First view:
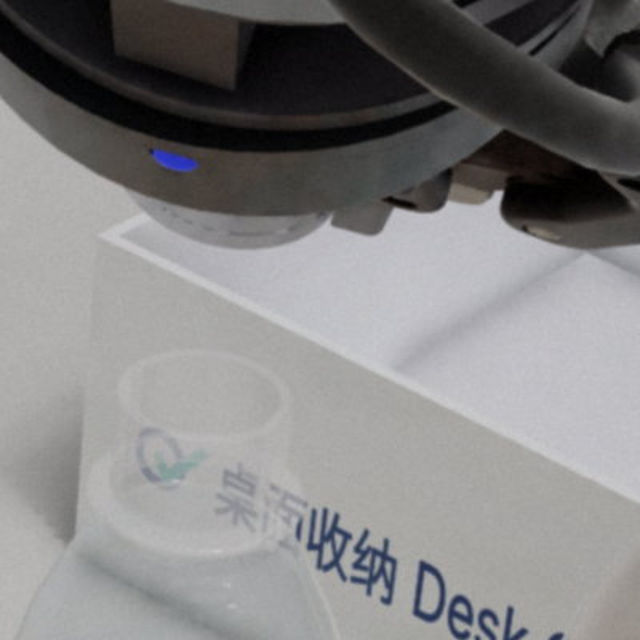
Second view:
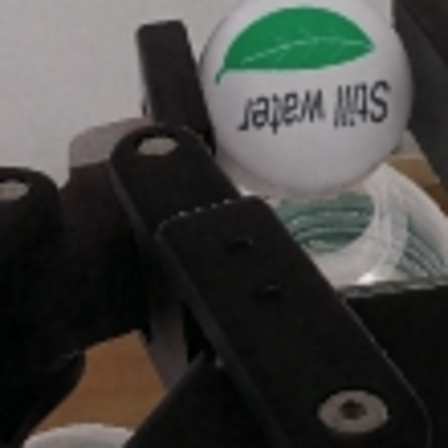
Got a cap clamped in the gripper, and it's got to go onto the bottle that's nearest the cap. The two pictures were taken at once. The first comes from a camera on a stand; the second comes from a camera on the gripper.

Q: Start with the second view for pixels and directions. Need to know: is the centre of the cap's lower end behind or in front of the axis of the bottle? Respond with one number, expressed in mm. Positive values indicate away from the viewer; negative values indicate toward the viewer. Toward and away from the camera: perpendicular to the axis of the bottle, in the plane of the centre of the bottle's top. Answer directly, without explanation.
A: +4.4
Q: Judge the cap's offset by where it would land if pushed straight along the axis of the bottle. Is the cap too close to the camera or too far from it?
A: Too far
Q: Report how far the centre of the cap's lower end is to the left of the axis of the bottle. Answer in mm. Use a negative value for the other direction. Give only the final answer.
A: +0.3
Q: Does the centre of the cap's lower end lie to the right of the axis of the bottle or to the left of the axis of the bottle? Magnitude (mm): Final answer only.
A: Left, 0.3 mm
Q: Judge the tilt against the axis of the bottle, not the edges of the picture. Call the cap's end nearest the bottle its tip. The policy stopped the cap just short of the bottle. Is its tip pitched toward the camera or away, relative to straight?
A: Its tip is pitched away from the camera.
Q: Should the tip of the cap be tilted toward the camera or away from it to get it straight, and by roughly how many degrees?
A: Toward the camera, 14°
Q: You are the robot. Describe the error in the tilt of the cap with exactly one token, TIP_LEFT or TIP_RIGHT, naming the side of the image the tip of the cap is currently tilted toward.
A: TIP_LEFT
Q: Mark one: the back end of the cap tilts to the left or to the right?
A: right
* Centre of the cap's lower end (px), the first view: (228, 166)
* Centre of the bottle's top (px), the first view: (204, 393)
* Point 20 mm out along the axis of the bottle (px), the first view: (216, 274)
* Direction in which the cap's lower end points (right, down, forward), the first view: [-0.21, 0.63, 0.75]
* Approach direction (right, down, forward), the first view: [-0.11, 0.82, 0.56]
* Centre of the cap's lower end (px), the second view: (294, 100)
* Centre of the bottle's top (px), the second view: (314, 195)
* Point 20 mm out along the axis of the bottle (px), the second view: (307, 157)
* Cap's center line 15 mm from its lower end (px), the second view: (305, 84)
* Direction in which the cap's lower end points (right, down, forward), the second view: [0.06, 0.21, 0.98]
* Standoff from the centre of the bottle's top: 35.0 mm
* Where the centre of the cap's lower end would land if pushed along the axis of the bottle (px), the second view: (308, 172)
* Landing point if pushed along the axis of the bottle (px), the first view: (208, 378)
